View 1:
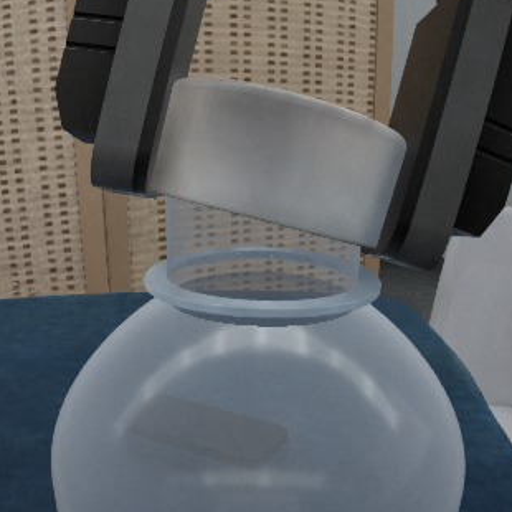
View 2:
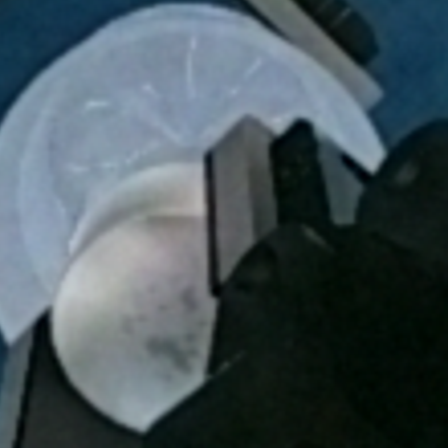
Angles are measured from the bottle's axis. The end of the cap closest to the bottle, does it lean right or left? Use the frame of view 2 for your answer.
It leans right.

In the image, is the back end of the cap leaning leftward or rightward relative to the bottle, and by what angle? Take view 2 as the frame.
Leftward, 4°

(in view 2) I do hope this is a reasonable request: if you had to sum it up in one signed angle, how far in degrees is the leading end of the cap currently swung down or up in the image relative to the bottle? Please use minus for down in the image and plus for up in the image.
+15°

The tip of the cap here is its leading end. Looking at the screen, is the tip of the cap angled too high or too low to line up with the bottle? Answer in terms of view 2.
Too high

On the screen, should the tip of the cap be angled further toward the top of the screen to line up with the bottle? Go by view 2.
No
